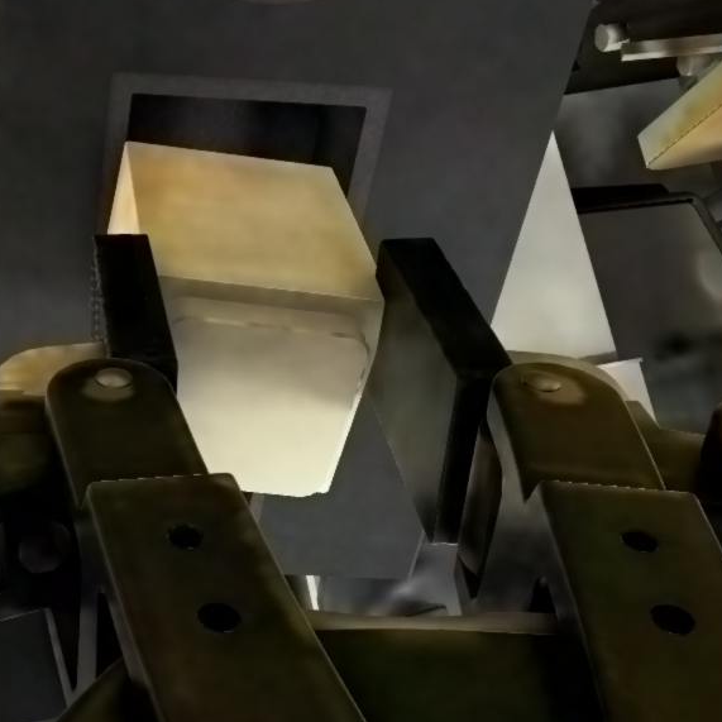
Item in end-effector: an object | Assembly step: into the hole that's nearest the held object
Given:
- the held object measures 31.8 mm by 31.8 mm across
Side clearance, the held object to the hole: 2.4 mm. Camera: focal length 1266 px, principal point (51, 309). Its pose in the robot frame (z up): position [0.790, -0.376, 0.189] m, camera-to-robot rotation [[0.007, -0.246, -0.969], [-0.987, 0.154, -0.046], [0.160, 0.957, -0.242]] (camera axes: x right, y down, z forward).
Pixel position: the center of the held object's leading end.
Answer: (207, 244)
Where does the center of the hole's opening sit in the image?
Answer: (232, 203)
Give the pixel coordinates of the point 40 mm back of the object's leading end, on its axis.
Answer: (244, 397)
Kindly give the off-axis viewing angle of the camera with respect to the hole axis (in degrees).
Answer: 30°
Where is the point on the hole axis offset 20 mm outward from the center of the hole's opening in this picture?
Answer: (249, 269)
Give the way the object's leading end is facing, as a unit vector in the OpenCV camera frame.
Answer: [-0.02, -0.54, 0.84]
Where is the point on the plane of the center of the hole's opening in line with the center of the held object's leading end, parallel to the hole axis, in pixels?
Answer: (200, 212)
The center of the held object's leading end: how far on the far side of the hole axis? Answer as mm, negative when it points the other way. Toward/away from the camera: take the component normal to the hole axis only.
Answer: 0
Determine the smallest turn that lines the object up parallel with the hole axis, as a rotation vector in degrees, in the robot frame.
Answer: [0, -1, 1]
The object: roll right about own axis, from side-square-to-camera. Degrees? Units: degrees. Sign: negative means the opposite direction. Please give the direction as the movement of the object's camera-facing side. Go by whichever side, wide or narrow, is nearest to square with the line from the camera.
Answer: 24
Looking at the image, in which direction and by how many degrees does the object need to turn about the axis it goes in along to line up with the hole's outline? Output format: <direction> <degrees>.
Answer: counterclockwise 5
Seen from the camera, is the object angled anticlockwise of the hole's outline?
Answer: No
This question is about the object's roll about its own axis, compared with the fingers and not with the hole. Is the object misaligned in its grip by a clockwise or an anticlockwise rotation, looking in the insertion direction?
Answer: Clockwise
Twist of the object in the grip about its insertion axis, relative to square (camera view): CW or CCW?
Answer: CW
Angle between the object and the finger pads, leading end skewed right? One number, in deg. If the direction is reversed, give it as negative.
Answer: -1
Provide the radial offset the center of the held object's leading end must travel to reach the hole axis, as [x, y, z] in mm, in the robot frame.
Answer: [1.2, -5.2, -0.3]
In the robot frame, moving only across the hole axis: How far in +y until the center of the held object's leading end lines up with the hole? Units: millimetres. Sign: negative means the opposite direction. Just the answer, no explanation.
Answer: -5
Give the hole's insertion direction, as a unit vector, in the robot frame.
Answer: [-0.67, -0.12, -0.74]
